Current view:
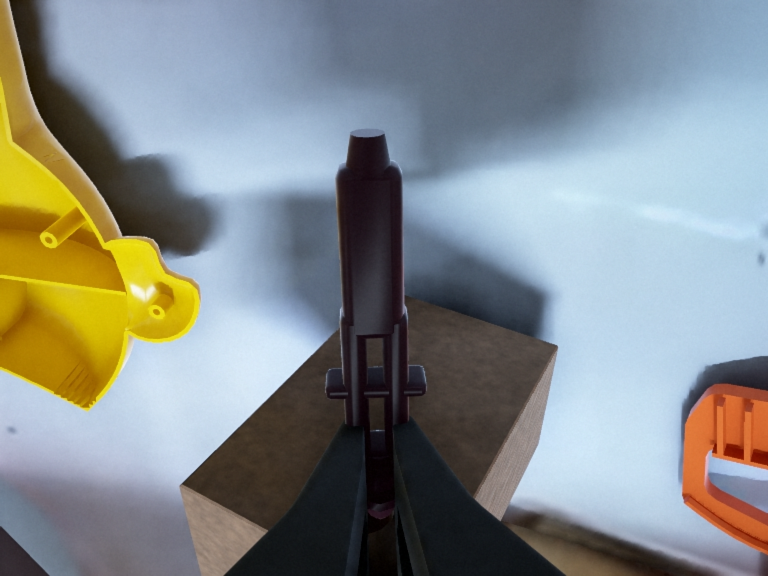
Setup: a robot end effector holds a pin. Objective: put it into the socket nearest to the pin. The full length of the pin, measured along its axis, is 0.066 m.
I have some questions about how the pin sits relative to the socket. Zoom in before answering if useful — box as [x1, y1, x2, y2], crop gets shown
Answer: [220, 256, 540, 576]
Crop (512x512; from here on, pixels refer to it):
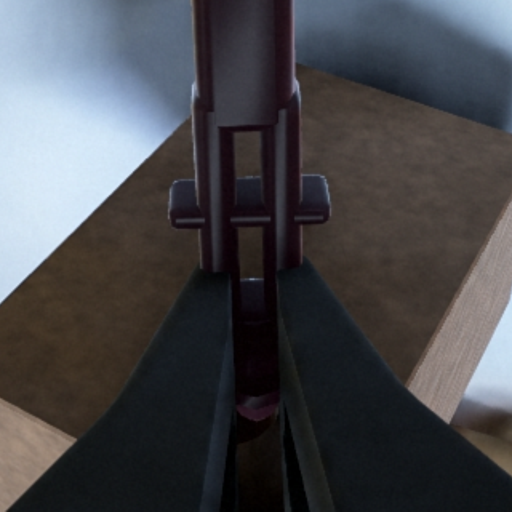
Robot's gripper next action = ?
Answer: Swing the pin's tail end 10° nearer to the camera, pivoting on its leading end. Shift the pin 0.0033 m to the left and 0.0041 m further from the camera. Then guide it straight in.
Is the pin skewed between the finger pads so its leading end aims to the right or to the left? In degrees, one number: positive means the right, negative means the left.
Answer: 0
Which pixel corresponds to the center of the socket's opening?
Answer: (226, 396)
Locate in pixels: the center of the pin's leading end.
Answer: (256, 412)
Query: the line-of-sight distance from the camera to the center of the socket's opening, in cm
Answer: 12.8 cm
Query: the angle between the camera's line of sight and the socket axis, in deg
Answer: 38°
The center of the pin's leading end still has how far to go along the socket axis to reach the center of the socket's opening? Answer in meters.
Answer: 0.0025 m
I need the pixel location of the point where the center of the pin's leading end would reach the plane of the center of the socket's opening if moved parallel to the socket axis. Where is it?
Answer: (256, 426)
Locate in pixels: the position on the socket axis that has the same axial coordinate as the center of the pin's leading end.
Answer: (226, 381)
